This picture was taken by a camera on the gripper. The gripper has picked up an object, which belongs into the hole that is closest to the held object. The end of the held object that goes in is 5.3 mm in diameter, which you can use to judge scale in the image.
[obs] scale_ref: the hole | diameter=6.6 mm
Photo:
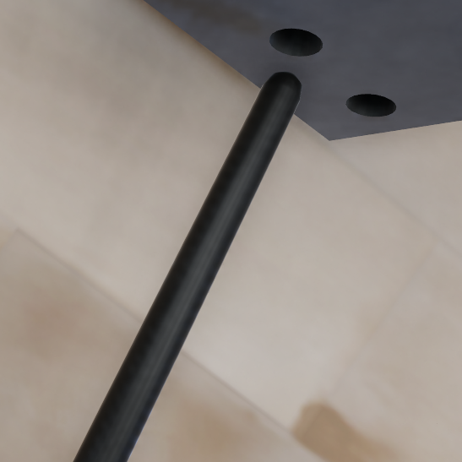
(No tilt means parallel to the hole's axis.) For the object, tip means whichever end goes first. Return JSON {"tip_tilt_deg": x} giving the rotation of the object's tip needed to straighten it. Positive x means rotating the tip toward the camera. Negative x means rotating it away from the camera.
{"tip_tilt_deg": -4}
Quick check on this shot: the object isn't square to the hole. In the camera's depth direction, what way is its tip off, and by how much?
Toward the camera, 4°
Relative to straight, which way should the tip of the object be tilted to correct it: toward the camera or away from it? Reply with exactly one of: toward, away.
away
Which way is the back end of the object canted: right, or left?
It's canted left.
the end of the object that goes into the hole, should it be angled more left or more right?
left
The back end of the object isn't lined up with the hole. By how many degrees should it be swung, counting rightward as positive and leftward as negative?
+13°
